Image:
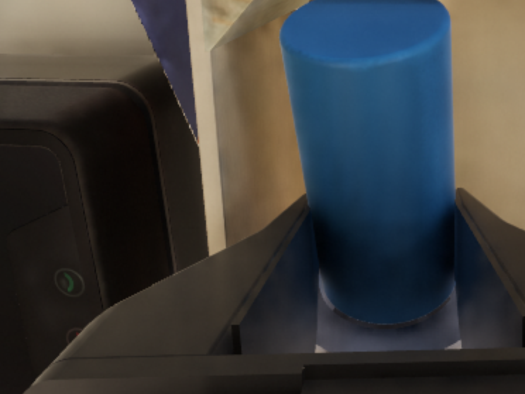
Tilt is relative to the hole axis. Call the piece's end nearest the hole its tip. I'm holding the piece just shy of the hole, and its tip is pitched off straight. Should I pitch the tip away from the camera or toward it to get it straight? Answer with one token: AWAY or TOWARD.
AWAY

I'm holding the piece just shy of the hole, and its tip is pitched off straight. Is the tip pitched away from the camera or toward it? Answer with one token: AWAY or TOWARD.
TOWARD

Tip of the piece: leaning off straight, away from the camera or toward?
Toward

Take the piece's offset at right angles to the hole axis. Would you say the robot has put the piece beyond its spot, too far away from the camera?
No
